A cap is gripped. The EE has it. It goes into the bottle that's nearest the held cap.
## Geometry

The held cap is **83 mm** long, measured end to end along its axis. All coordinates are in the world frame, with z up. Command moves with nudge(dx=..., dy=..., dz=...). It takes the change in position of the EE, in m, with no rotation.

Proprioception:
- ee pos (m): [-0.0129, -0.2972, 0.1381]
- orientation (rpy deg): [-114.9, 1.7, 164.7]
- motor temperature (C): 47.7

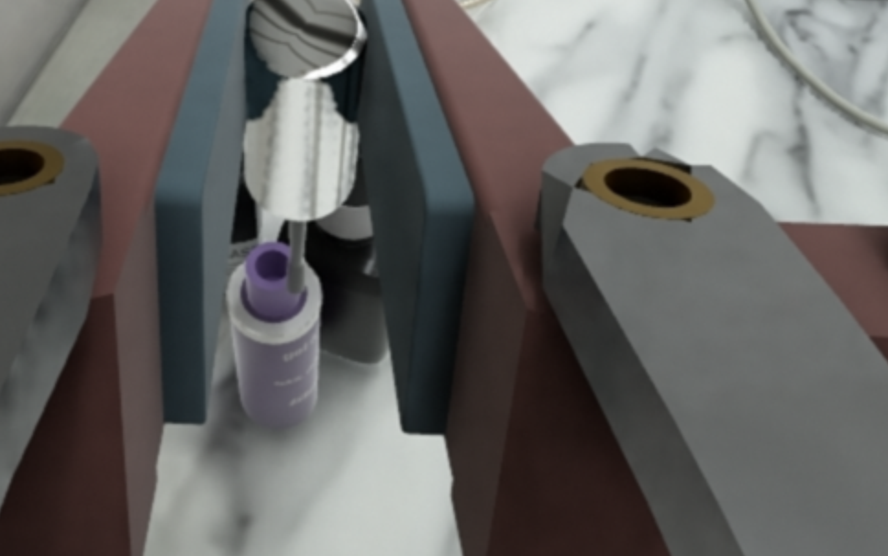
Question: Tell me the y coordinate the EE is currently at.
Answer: -0.2972 m

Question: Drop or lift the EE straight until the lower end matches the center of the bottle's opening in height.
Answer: nudge(dx=0.0000, dy=0.0000, dz=-0.0017)
